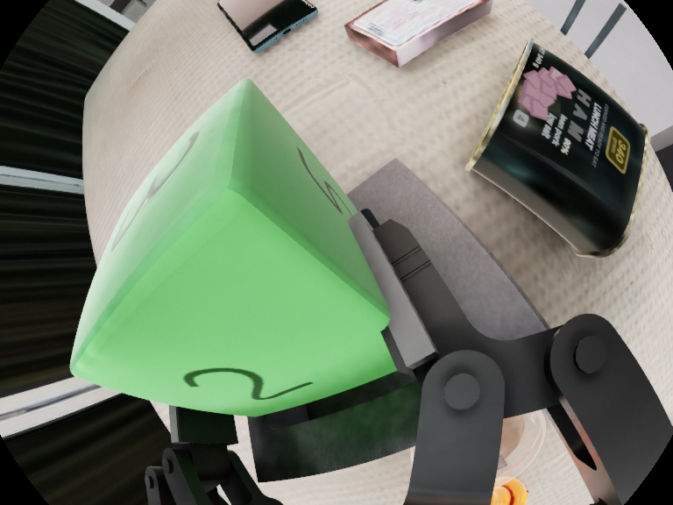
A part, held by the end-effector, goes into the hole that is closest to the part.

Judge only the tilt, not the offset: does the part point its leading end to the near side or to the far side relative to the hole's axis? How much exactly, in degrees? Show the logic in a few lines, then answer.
If it were straight, the part would be seen about 48° from end-on
It's seen about 43° from end-on
Its tail end leans 48 - 43 = 5° to the near side, so its leading end points to the far side
So: Far side, 5°
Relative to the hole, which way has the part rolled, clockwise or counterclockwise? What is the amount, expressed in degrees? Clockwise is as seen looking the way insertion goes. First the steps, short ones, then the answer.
Across its leading end, its midline runs from [243, 343] to [384, 258]
Matched to the hole, that would run from [243, 344] to [383, 257]
So it's rolled about 1° clockwise
So: Clockwise, 1°
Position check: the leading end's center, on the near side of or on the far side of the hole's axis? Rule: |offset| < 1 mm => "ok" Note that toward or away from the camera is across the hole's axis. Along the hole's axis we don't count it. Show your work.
Leading end at [305, 307], hole at [320, 315]
Gap along the axis ≈ 4.9 mm
Pushed straight in, it lands at [313, 312]
Its miss has a component of 7.9 px to the far side
Scale that way ≈ 1.81 px/mm
Offset = 7.9 / 1.81 = 4.4 mm
So: Far side
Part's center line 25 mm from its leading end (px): [259, 280]
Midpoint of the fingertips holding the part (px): [263, 304]
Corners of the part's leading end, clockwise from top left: [239, 279], [351, 199], [433, 353], [256, 425]
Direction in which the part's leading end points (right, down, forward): [0.51, 0.48, 0.71]
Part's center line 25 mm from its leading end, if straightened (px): [255, 279]
